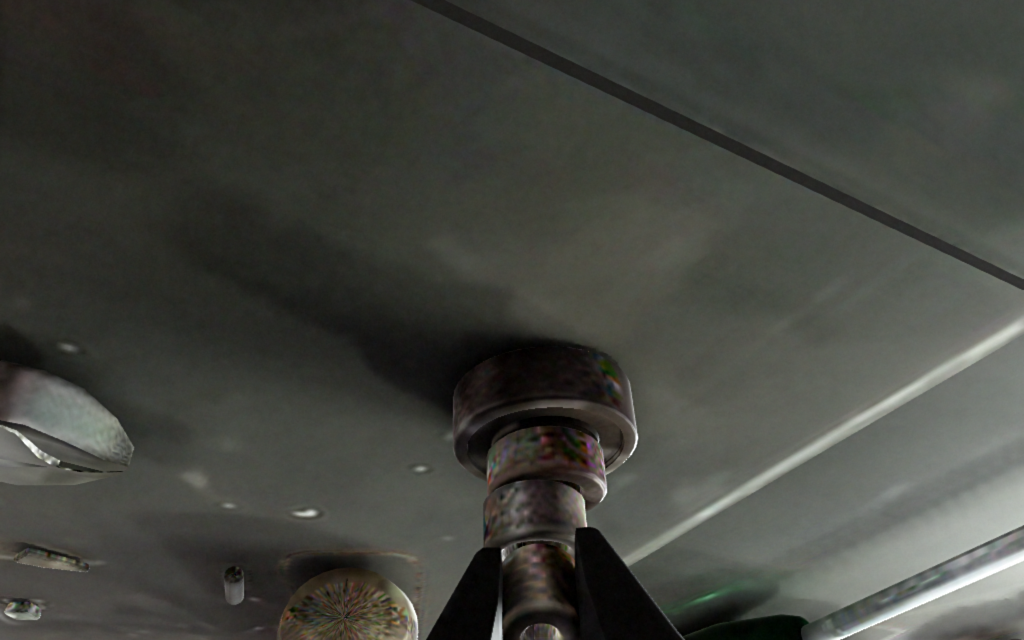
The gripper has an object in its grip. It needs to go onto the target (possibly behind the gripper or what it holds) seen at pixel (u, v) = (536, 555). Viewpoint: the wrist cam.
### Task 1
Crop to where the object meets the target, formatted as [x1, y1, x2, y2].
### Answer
[440, 450, 630, 640]
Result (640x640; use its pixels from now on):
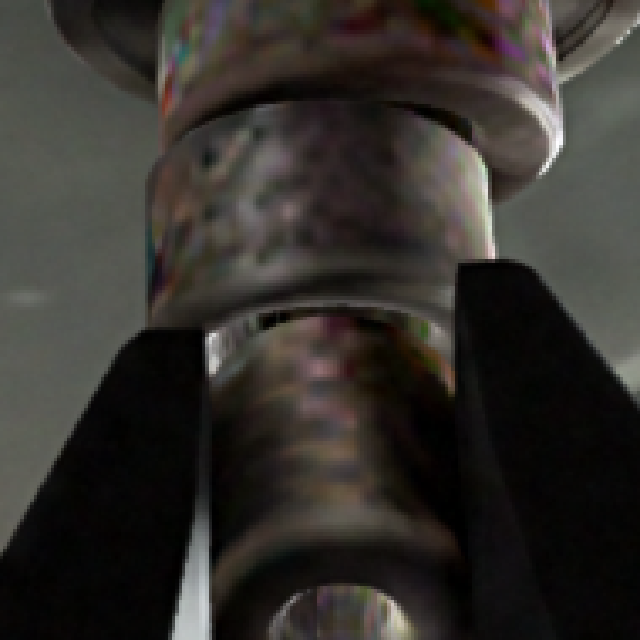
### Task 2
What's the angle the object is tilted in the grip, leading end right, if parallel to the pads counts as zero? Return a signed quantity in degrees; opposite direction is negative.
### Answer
0
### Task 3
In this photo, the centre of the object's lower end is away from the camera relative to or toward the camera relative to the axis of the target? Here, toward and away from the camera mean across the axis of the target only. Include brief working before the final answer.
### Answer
Leading end at (332, 404), target at (325, 355)
Gap along the axis ≈ 4.0 mm
Pushed straight on, it lands at (327, 313)
Its miss has a component of 41.7 px toward the camera
Scale that way ≈ 8.85 px/mm
Offset = 41.7 / 8.85 = 4.7 mm
So: Toward
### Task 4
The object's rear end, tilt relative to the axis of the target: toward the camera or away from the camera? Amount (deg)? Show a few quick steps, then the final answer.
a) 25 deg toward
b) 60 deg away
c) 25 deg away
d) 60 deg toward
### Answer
If it were straight, the object would be seen about 69° from end-on
It's seen about 44° from end-on
Its rear end leans 69 - 44 = 25° toward the camera, so its leading end points away from the camera
So: a
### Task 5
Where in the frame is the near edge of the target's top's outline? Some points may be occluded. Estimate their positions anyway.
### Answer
(320, 282)
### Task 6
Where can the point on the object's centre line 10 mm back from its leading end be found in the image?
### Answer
(342, 590)
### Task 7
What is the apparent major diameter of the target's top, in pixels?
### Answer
354 px
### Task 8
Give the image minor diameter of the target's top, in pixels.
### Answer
136 px
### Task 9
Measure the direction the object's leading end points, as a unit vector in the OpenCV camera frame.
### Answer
[-0.01, -0.45, 0.89]
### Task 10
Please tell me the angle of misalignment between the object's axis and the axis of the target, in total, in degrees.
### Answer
25 deg
